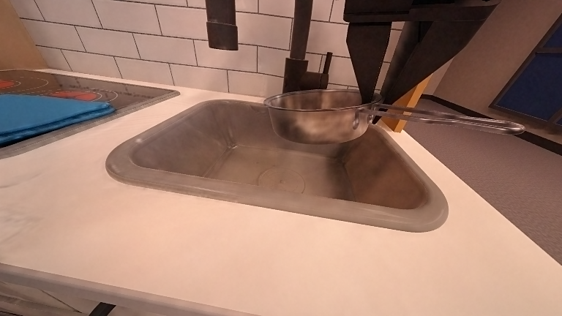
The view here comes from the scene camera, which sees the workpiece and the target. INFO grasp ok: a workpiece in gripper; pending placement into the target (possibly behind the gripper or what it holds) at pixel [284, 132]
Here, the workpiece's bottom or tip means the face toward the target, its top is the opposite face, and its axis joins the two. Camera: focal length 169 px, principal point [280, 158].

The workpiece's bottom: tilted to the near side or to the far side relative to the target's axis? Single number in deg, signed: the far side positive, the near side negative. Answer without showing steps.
-4
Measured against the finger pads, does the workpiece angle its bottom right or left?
right
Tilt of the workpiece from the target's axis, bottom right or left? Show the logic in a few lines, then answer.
Bottom at [317, 128]
20 mm back along its center line: [318, 107]
If it were straight, that would be at [322, 108]
The difference has a component of 4.1 px left
At about 1.1 px/mm, that's 4.1 / 1.1 = 3.7 mm
Its top leans asin(3.7 / 20) = 11° that way, so its bottom points right
Final answer: right
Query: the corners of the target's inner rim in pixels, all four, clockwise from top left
[100, 160], [214, 98], [370, 119], [457, 219]
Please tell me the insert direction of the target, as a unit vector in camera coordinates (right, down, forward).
[-0.10, 0.83, 0.56]
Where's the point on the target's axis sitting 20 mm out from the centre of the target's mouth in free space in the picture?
[286, 113]
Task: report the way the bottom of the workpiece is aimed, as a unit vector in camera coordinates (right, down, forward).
[0.08, 0.88, 0.47]
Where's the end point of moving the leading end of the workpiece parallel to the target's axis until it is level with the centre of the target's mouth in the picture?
[315, 137]
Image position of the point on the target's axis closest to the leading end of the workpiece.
[285, 123]
